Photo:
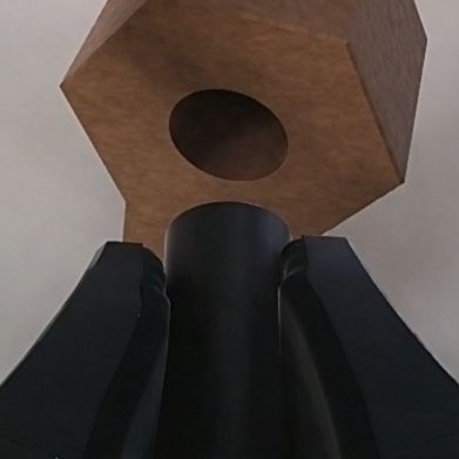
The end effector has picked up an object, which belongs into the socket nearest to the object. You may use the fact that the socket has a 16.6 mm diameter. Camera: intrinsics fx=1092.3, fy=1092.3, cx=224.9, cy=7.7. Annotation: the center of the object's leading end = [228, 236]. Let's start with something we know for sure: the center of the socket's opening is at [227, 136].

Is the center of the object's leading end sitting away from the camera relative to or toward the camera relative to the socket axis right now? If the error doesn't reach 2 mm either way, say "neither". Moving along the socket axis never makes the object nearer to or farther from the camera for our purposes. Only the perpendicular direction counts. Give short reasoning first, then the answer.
Leading end at [228, 236], socket at [227, 136]
Gap along the axis ≈ 22.3 mm
Pushed straight in, it lands at [269, 109]
Its miss has a component of 39.6 px toward the camera
Scale that way ≈ 5.4 px/mm
Offset = 39.6 / 5.4 = 7.3 mm
=> toward
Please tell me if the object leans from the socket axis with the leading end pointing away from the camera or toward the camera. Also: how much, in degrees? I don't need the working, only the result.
5 degrees toward
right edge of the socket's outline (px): [286, 156]
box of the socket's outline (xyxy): [168, 89, 288, 181]
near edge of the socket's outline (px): [241, 93]
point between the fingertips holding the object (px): [225, 314]
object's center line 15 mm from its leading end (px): [227, 358]
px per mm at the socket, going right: 7.4
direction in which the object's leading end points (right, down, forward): [0.01, -0.70, 0.71]
